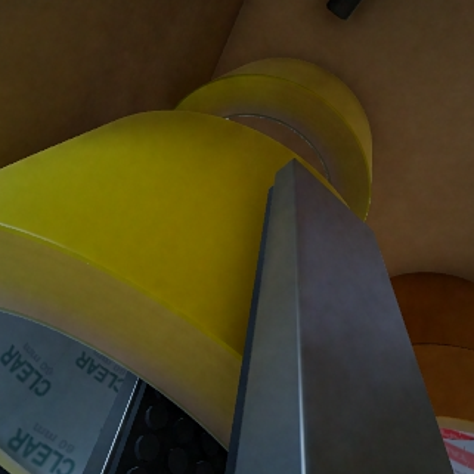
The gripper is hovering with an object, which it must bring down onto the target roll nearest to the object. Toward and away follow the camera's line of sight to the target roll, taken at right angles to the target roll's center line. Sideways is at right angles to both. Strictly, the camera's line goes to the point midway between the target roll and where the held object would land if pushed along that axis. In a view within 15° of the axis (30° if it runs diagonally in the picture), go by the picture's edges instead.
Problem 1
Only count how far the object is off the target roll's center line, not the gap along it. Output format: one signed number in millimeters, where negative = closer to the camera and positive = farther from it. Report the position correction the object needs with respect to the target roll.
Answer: 5.3
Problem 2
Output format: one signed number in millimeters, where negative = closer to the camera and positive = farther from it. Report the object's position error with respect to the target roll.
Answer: -5.3
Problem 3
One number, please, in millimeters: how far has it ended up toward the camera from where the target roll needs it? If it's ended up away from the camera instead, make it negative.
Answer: +5.3 mm
